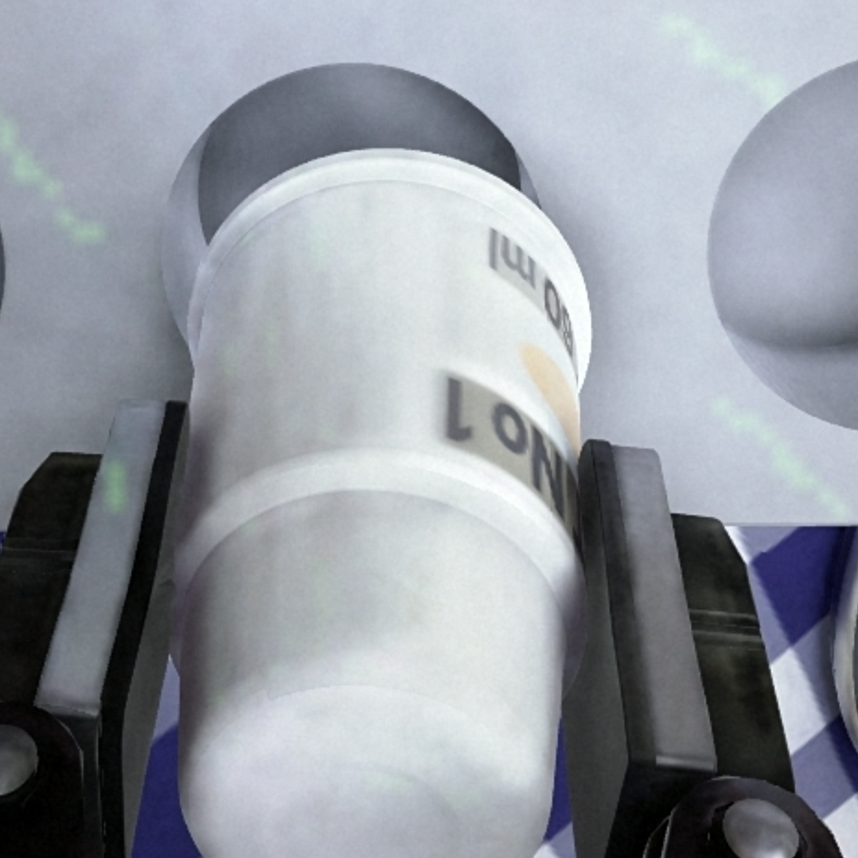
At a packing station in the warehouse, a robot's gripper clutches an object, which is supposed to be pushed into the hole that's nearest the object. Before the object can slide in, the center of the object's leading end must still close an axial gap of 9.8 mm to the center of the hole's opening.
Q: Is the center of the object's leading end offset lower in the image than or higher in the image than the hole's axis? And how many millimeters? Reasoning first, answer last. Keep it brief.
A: Leading end at x=388, y=324, hole at x=352, y=254
Gap along the axis ≈ 9.8 mm
Pushed straight in, it lands at x=388, y=302
Its miss has a component of 47.9 px down in the image
Scale that way ≈ 8.12 px/mm
Offset = 47.9 / 8.12 = 5.9 mm
Answer: 5.9 mm lower
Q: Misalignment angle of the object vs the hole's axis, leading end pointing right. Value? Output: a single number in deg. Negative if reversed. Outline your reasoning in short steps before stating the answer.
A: Leading end at x=388, y=324
50 mm back along its center line: x=372, y=632
If it were straight, that would be at x=388, y=485
The difference has a component of 15.0 px left
At about 11.83 px/mm, that's 15.0 / 11.83 = 1.3 mm
Its back end leans asin(1.3 / 50) = 1° that way, so its leading end points right
Answer: 1
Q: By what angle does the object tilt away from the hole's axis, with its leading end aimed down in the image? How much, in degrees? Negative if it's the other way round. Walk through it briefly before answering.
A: Leading end at x=388, y=324
50 mm back along its center line: x=372, y=632
If it were straight, that would be at x=388, y=485
The difference has a component of 157.2 px down in the image
At about 11.15 px/mm, that's 157.2 / 11.15 = 14.1 mm
Its back end leans asin(14.1 / 50) = 16° that way, so its leading end points up in the image
Answer: -16
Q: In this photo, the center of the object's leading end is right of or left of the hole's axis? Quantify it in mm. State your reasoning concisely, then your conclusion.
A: Leading end at x=388, y=324, hole at x=352, y=254
Gap along the axis ≈ 9.8 mm
Pushed straight in, it lands at x=388, y=302
Its miss has a component of 36.5 px right
Scale that way ≈ 8.34 px/mm
Offset = 36.5 / 8.34 = 4.4 mm
Answer: 4.4 mm right
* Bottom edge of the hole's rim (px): x=352, y=439
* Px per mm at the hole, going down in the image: 8.2
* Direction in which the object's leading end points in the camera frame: [0.06, -0.44, 0.89]
